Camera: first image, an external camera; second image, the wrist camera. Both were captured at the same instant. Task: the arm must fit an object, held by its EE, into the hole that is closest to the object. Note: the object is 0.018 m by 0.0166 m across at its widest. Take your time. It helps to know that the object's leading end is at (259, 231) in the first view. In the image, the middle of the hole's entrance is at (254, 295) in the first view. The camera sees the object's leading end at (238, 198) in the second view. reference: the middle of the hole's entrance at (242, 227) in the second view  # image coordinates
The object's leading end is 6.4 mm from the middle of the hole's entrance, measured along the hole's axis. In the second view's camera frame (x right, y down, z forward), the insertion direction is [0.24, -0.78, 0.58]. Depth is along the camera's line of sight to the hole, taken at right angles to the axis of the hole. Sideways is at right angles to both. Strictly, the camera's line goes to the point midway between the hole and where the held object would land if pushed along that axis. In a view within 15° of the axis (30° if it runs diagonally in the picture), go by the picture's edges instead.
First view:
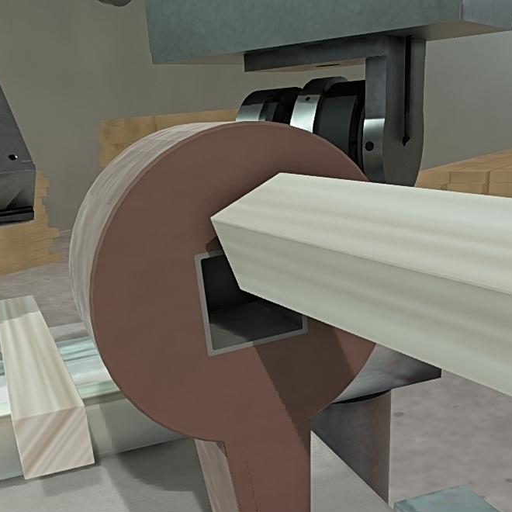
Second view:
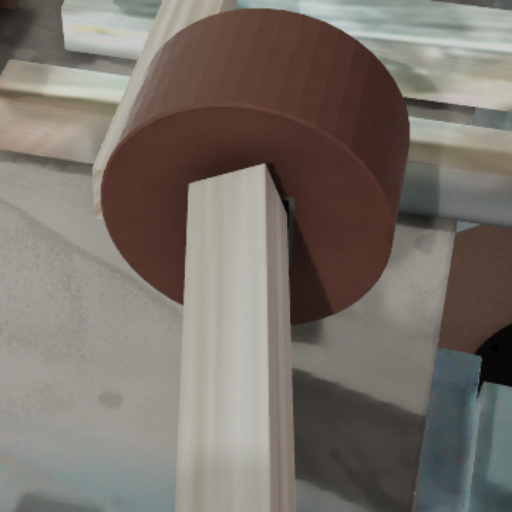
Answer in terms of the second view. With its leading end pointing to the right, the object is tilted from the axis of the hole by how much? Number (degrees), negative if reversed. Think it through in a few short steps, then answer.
Leading end at (238, 198)
50 mm back along its center line: (237, 376)
If it were straight, that would be at (187, 367)
The difference has a component of 50.7 px to the right
At about 5.02 px/mm, that's 50.7 / 5.02 = 10.1 mm
Its tail end leans asin(10.1 / 50) = 12° that way, so its leading end points to the left
Answer: -12
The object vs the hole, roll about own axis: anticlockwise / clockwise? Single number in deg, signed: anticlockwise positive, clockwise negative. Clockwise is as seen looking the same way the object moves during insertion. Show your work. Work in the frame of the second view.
Across its leading end, its midline runs from (201, 208) to (276, 189)
Matched to the hole, that would run from (198, 199) to (278, 198)
So it's rolled about 18° anticlockwise
Answer: 18
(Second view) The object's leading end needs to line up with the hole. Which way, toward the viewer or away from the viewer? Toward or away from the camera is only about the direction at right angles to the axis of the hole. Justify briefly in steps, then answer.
The second view: leading end at (238, 198), hole at (242, 227)
The first view: leading end at (259, 231), hole at (254, 295)
Let g be the gap along the axis, d the offset away from the second view's camera, and s the offset to the right in the second view
s ≈ -2.8 mm
In the second view it looks -5.9 mm out along the axis: 0.7 g + 0.71 d + 0.01 s = -5.9
In the first view it looks -11.5 mm across the axis (down is positive): 0.88 d - 0.48 s = -11.5
Solving: g = 6.4 mm, d = -14.6 mm
Answer: Away
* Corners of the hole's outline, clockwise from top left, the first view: (200, 259), (295, 239), (302, 328), (212, 350)
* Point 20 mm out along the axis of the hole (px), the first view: (292, 319)
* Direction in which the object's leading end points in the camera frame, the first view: [-0.50, -0.31, 0.80]
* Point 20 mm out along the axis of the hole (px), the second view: (225, 287)
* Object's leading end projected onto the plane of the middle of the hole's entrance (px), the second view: (244, 180)
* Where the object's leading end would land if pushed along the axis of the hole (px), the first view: (248, 227)
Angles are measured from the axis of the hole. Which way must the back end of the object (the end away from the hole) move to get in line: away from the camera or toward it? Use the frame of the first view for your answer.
Toward it
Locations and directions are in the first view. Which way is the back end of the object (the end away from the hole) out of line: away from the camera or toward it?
Away from the camera
